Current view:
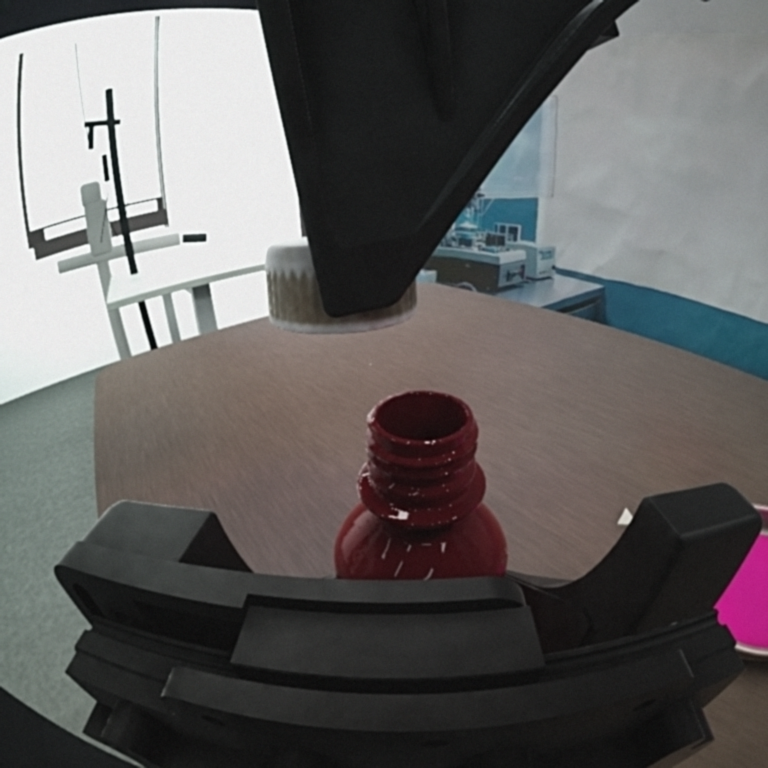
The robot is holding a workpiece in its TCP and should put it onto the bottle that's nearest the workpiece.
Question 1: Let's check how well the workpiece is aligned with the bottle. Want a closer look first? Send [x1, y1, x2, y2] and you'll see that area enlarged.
[140, 260, 500, 620]
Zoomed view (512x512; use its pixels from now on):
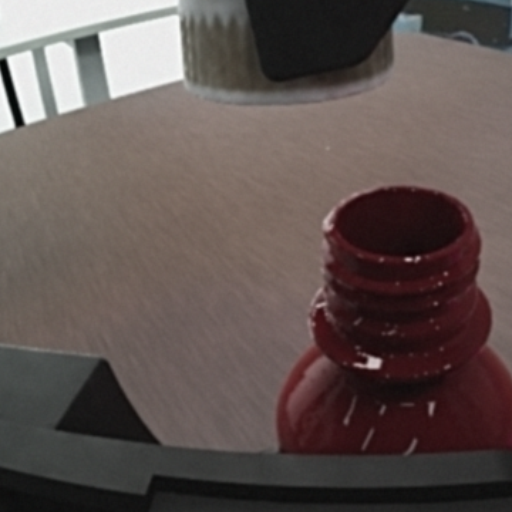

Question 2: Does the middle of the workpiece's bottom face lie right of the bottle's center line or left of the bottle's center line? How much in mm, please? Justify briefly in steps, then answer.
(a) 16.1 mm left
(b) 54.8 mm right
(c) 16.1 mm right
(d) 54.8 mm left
Leading end at (288, 73), bottle at (401, 218)
Gap along the axis ≈ 25.4 mm
Pushed straight on, it lands at (303, 224)
Its miss has a component of 98.4 px left
Scale that way ≈ 6.13 px/mm
Offset = 98.4 / 6.13 = 16.1 mm
Answer: a

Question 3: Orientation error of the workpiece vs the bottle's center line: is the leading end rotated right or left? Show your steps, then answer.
Leading end at (288, 73)
10 mm back along its center line: (285, 5)
If it were straight, that would be at (282, 5)
The difference has a component of 2.0 px right
At about 7.11 px/mm, that's 2.0 / 7.11 = 0.3 mm
Its tail end leans asin(0.3 / 10) = 2° that way, so its leading end points left
Answer: left
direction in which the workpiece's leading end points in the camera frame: [0.02, 0.90, 0.43]
